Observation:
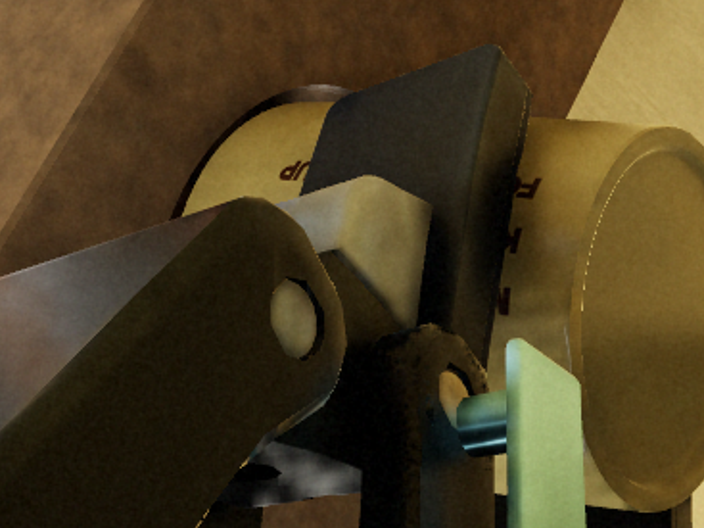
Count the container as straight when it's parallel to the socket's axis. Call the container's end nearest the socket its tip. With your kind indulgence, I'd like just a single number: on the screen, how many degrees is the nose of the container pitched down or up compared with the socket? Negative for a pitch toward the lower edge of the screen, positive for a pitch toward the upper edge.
-9.6°

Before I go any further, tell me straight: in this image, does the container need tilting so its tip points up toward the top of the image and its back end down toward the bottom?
Yes

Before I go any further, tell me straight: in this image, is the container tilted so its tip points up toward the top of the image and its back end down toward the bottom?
No

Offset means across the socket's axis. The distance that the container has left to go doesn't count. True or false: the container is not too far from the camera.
True

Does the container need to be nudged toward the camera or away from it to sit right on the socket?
Away from it
